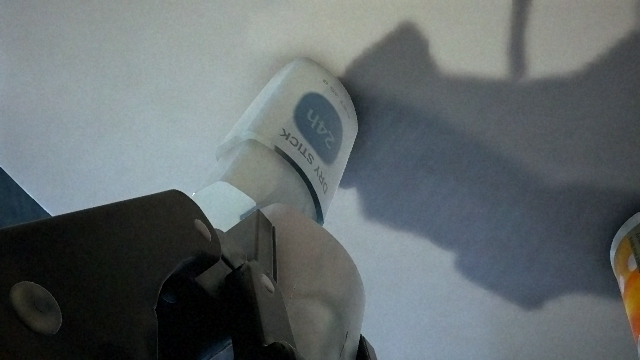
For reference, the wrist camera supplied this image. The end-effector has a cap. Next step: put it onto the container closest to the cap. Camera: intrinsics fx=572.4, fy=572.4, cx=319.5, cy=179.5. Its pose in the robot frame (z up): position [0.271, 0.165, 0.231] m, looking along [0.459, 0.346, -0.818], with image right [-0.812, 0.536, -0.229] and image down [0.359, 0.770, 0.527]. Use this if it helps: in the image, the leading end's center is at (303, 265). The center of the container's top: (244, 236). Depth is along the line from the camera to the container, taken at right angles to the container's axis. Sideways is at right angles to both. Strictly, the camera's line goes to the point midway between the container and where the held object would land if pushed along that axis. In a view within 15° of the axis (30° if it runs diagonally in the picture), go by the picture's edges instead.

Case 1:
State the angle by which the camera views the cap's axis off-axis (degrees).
43.1
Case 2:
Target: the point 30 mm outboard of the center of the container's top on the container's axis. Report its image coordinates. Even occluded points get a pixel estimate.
(206, 304)
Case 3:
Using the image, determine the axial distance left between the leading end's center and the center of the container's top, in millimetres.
6.6
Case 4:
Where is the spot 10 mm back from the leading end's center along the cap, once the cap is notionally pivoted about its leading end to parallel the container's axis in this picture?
(294, 288)
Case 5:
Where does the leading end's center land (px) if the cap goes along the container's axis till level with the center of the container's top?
(308, 251)
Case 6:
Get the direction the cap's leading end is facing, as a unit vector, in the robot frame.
[0.02, -0.01, -1.00]
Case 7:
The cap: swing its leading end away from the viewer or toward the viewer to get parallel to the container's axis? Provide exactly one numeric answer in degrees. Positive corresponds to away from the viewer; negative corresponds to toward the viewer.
-0.6
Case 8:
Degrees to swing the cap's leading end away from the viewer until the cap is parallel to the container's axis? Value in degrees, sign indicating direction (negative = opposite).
-0.6
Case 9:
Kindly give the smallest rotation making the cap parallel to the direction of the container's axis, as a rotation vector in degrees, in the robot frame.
[0, 1, 0]
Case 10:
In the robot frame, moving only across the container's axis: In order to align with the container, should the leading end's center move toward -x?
no
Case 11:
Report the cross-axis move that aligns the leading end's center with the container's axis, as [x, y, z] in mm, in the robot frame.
[16.2, -13.1, 0.0]
